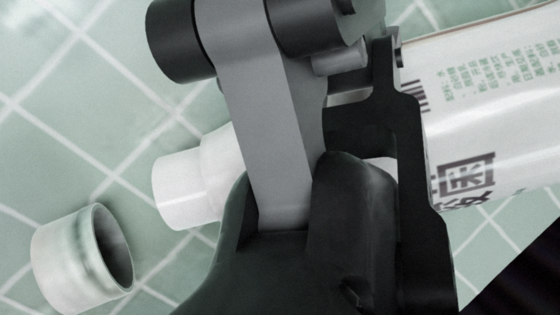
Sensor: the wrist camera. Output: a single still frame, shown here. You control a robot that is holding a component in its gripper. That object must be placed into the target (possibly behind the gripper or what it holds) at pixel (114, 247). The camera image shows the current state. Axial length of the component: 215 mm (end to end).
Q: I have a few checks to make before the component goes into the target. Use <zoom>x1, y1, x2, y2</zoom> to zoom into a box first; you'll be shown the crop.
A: <zoom>10, 65, 260, 315</zoom>
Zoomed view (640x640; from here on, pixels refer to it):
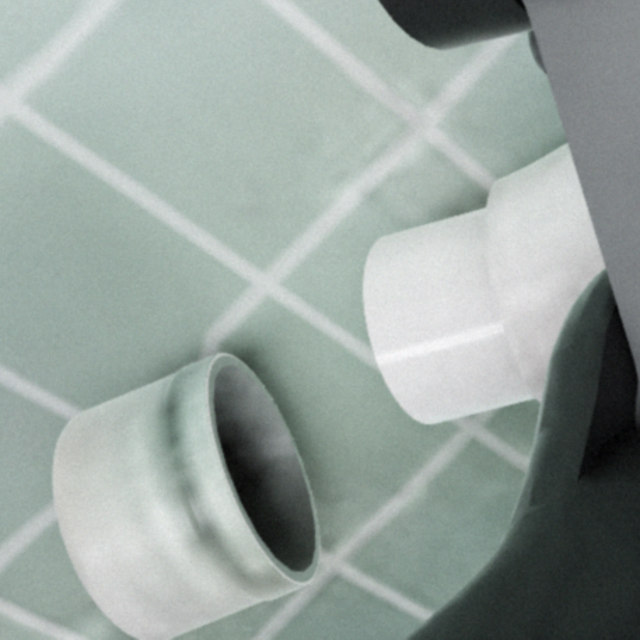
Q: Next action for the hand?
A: Tilt the component's rear end 7° toward the top of the picture and 16° to the far side, pivoting on its leading end. Move the component 11 mm toward the bottom of the picture and 2 mm to the far side. Then push it straight in.
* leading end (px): (412, 328)
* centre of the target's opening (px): (267, 466)
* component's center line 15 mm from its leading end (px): (502, 305)
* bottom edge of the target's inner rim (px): (308, 569)
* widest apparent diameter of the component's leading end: 193 px
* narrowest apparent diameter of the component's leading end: 81 px
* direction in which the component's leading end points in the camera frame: [-0.96, 0.26, 0.14]
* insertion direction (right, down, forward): [-0.92, 0.37, -0.13]
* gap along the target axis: 28 mm
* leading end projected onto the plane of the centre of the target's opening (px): (236, 399)
